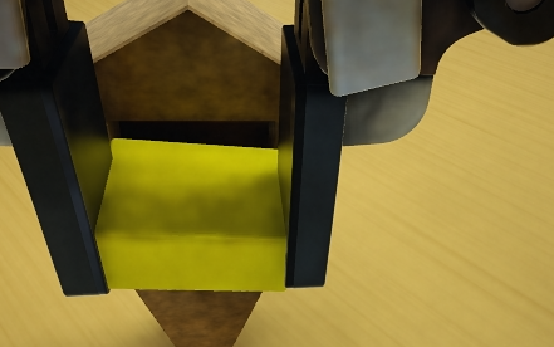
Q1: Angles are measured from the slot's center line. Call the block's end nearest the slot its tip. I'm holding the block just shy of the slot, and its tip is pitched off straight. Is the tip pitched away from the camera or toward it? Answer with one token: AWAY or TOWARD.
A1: TOWARD
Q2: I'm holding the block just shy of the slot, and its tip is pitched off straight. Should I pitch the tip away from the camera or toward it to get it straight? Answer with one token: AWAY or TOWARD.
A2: AWAY
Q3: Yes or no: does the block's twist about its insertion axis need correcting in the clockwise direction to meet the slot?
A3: No
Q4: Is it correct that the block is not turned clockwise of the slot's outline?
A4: No
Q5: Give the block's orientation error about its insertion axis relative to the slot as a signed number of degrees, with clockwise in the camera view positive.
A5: 4°
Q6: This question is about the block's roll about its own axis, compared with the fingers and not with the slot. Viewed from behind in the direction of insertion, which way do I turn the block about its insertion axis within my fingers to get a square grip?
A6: Anticlockwise
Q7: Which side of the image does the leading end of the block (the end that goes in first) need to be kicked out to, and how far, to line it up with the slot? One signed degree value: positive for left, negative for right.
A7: 2°
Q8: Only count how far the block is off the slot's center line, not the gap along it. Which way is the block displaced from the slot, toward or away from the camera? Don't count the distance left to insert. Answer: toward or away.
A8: away
